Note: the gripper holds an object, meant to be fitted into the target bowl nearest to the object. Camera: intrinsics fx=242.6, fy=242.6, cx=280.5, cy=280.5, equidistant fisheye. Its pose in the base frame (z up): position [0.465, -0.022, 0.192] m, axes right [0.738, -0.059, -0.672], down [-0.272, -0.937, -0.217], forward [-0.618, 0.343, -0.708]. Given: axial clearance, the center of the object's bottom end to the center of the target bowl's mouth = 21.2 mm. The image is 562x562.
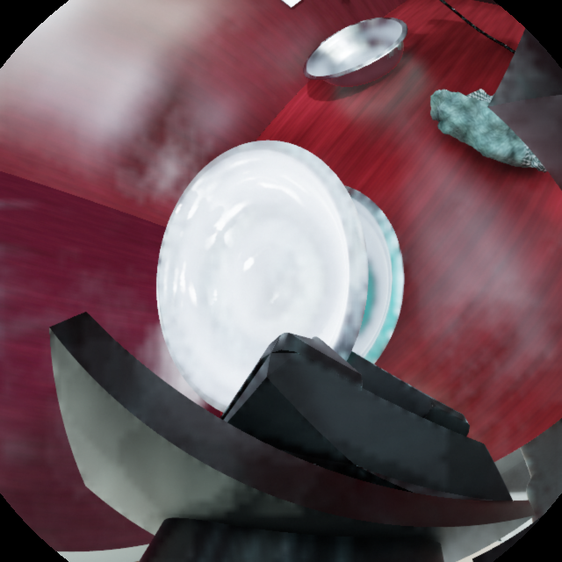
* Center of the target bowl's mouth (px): (287, 284)
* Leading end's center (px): (267, 280)
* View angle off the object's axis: 39°
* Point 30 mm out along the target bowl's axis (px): (260, 276)
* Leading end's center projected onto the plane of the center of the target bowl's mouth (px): (285, 286)
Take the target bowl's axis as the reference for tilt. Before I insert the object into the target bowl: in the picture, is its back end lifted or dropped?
Dropped
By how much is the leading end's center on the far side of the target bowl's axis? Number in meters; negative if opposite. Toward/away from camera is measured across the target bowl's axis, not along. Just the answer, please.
0.001
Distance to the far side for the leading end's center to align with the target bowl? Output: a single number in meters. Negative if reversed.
-0.001
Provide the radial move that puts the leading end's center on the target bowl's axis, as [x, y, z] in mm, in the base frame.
[1.9, 0.6, 0.0]
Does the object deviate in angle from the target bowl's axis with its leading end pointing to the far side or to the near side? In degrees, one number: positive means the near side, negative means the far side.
-10
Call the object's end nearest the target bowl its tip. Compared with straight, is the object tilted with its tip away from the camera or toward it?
It's tilted with its tip away from the camera.
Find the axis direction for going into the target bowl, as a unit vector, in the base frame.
[0.00, 0.00, -1.00]
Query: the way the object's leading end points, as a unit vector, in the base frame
[-0.09, 0.20, -0.98]
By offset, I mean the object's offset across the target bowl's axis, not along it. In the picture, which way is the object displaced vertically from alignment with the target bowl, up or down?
Down
